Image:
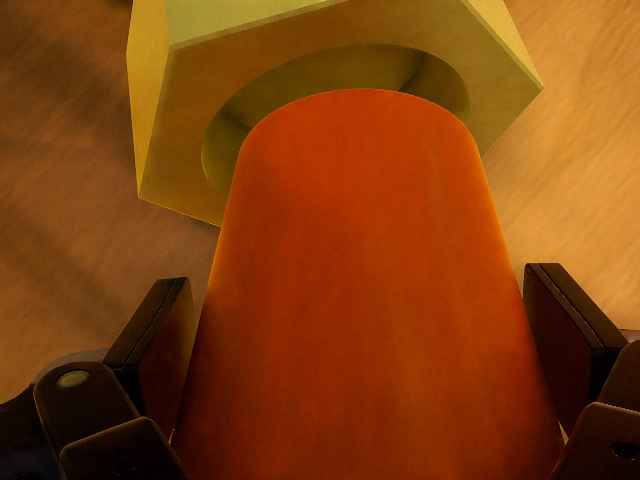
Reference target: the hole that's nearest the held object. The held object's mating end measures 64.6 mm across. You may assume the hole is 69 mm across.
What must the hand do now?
Swing the held object's tail end 12° to the right, pivoting on its leading end. Move the held object 4 mm to the left and 4 mm away from the viewer. Then slide it straight in.
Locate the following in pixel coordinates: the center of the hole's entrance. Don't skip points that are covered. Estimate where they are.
[338, 145]
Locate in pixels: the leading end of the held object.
[356, 156]
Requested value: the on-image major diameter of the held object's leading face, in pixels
226 px
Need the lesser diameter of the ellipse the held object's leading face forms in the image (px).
127 px
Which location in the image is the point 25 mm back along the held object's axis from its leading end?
[358, 249]
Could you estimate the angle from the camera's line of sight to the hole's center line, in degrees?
55°
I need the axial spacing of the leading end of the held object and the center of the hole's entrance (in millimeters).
8 mm
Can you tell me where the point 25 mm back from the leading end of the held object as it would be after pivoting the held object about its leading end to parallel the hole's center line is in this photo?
[381, 245]
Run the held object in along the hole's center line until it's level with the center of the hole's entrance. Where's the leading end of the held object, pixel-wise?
[349, 131]
